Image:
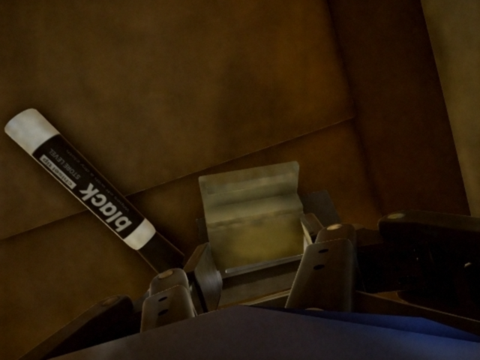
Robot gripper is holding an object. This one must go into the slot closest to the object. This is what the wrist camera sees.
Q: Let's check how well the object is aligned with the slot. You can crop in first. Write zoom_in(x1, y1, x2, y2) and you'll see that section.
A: zoom_in(170, 140, 380, 350)
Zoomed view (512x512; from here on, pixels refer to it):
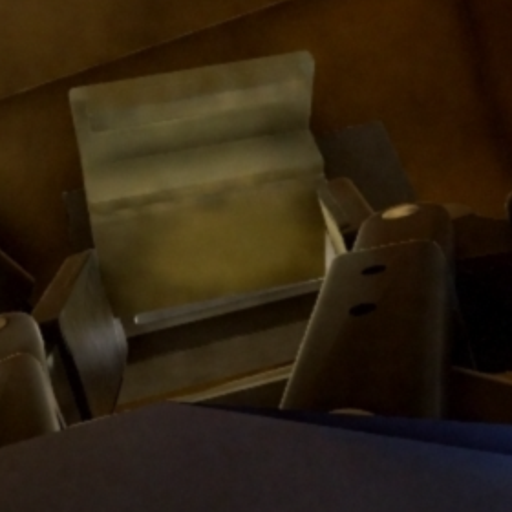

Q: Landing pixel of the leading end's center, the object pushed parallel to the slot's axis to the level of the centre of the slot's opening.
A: (208, 278)

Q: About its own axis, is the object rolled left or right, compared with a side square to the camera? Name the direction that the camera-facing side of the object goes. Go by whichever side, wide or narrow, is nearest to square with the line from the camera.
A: right

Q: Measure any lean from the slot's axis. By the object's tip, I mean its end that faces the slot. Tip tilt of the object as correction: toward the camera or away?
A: As correction, the tip should be tilted 13° away from the camera.

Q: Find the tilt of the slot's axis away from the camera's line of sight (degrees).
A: 24

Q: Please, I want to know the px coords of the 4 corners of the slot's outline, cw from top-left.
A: (116, 234), (310, 188), (343, 274), (136, 325)

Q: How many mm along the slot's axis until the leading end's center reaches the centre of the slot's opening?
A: 9.3 mm

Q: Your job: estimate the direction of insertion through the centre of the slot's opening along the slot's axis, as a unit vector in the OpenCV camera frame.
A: [0.05, 0.58, 0.82]

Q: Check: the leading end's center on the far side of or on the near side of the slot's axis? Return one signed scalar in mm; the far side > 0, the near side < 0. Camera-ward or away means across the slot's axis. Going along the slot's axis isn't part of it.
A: -5.6

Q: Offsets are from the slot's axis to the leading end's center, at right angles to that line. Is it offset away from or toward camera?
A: Toward

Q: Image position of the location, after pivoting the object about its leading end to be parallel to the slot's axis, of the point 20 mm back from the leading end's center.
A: (206, 214)

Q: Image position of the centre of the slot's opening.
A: (227, 253)

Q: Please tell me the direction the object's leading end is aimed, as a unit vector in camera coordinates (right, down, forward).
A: [0.05, 0.75, 0.66]

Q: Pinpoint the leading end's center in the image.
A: (207, 260)
